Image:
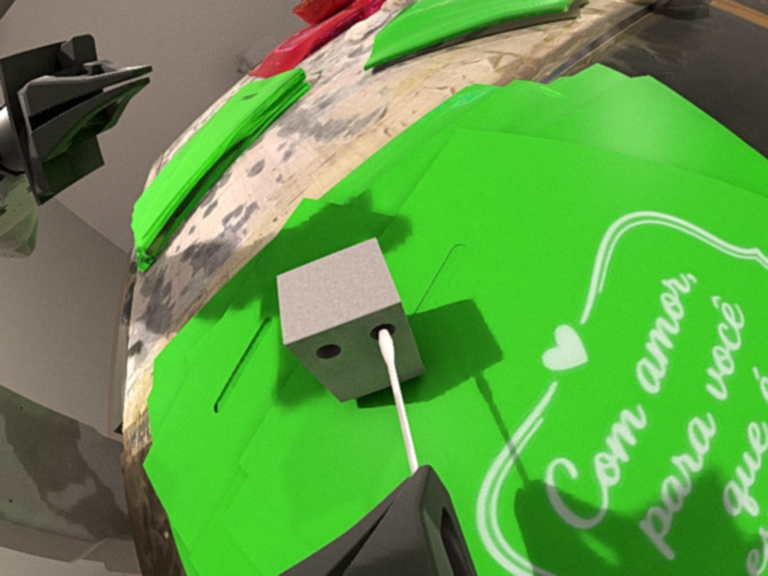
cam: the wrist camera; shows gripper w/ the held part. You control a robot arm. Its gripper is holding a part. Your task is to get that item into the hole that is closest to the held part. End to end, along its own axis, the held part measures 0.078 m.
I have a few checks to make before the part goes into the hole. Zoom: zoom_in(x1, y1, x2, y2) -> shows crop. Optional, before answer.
zoom_in(350, 300, 460, 410)
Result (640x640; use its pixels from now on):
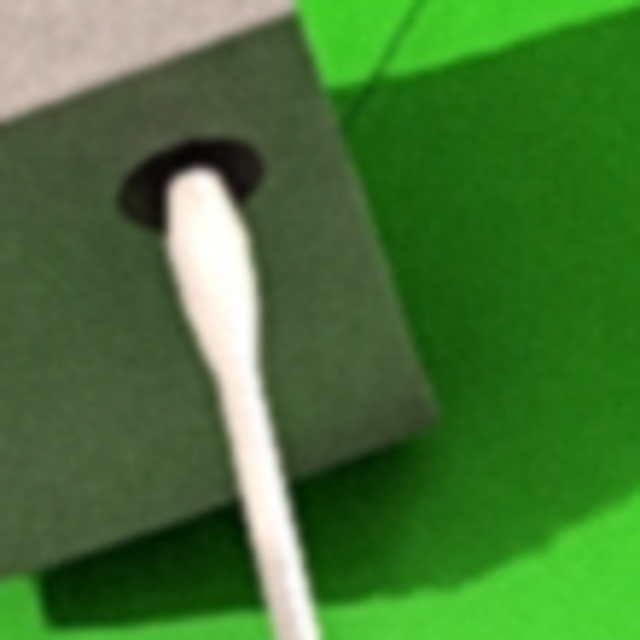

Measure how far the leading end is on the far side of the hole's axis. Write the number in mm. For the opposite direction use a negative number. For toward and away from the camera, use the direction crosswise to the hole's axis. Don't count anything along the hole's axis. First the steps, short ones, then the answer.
Leading end at (192, 173), hole at (191, 185)
Gap along the axis ≈ 1.7 mm
Pushed straight in, it lands at (185, 152)
Its miss has a component of 33.0 px towards the camera
Scale that way ≈ 8.49 px/mm
Offset = 33.0 / 8.49 = 3.9 mm
Final answer: -3.9

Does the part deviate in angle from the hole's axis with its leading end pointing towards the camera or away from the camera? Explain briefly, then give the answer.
Leading end at (192, 173)
30 mm back along its center line: (284, 581)
If it were straight, that would be at (331, 585)
The difference has a component of 16.0 px towards the camera
At about 6.56 px/mm, that's 16.0 / 6.56 = 2.4 mm
Its back end leans asin(2.4 / 30) = 5° that way, so its leading end points away from the camera
Final answer: away

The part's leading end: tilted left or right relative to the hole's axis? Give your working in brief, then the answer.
Leading end at (192, 173)
30 mm back along its center line: (284, 581)
If it were straight, that would be at (331, 585)
The difference has a component of 42.8 px left
At about 17.76 px/mm, that's 42.8 / 17.76 = 2.4 mm
Its back end leans asin(2.4 / 30) = 5° that way, so its leading end points right
Final answer: right

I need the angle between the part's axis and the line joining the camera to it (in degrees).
52°

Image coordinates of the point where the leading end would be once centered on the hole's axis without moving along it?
(198, 206)

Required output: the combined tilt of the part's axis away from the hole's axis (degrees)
7°
